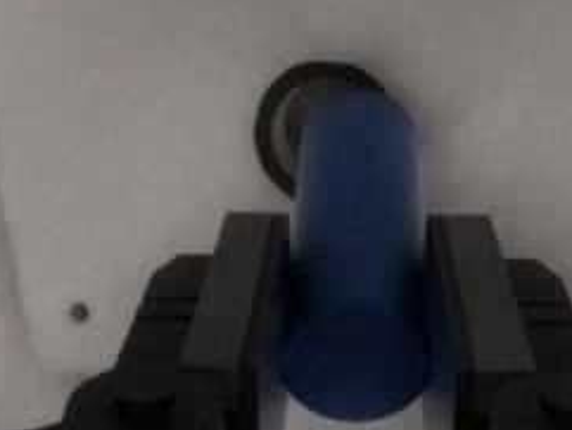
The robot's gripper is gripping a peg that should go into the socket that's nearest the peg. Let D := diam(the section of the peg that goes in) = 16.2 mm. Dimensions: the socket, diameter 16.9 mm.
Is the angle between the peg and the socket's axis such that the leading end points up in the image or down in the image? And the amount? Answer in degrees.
Up, 17 degrees

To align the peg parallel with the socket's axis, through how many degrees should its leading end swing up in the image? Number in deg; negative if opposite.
-17

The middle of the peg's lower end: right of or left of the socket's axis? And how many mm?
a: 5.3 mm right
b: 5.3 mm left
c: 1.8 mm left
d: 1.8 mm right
a
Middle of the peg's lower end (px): (359, 140)
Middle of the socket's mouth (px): (328, 137)
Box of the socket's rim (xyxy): [270, 79, 386, 195]
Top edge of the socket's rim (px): (329, 77)
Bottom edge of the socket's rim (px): (327, 195)
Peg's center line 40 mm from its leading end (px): (356, 308)
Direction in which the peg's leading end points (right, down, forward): [0.09, -0.54, 0.84]
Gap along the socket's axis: 4.1 mm
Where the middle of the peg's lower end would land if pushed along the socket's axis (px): (364, 135)
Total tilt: 20 degrees
